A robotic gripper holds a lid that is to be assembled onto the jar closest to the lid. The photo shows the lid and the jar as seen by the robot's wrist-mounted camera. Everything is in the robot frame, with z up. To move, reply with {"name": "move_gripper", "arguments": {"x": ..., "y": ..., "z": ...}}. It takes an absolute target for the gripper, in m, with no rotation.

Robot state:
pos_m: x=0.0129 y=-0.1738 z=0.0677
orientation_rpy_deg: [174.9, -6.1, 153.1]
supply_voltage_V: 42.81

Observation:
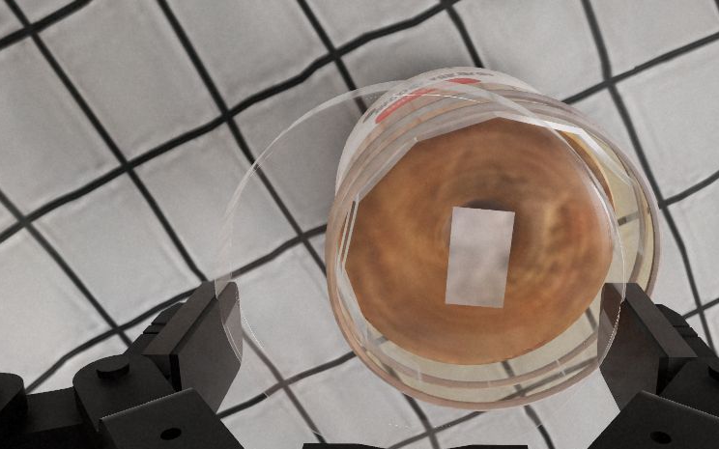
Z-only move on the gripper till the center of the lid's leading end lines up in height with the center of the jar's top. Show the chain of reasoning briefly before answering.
Now at x=0.0129 y=-0.1738 z=0.0677
Move by x=0.0000 y=0.0000 z=-0.0091
x: 0.0129 + 0.0000 = 0.0129
y: -0.1738 + 0.0000 = -0.1738
z: 0.0677 - 0.0091 = 0.0586
So: {"name": "move_gripper", "arguments": {"x": 0.0129, "y": -0.1738, "z": 0.0586}}
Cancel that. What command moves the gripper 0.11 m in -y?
{"name": "move_gripper", "arguments": {"x": 0.0129, "y": -0.2838, "z": 0.0677}}
